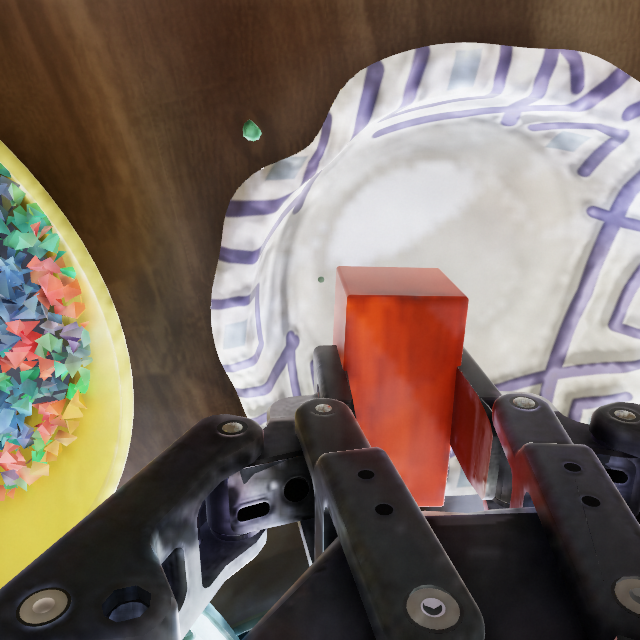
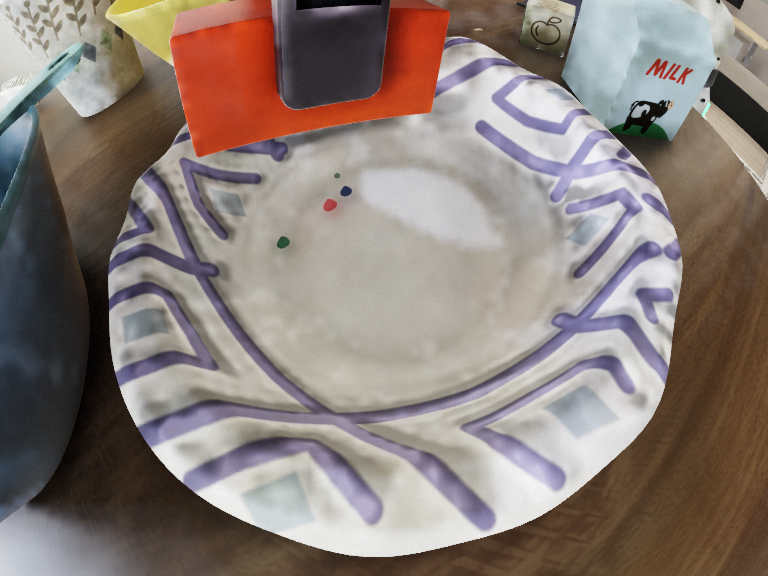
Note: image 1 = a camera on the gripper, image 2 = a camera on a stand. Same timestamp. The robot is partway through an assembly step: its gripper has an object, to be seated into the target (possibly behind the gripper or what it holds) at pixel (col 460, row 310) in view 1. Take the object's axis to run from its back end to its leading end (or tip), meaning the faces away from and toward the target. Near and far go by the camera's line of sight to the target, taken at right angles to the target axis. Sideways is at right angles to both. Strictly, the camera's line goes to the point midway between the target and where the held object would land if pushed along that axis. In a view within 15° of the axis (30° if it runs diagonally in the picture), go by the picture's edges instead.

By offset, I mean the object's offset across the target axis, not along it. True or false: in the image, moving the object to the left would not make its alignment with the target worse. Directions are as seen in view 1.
False
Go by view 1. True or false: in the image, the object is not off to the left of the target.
False
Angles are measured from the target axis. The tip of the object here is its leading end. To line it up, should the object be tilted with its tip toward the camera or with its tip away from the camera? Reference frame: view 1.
Tilt it 11.1° with its tip toward the camera.
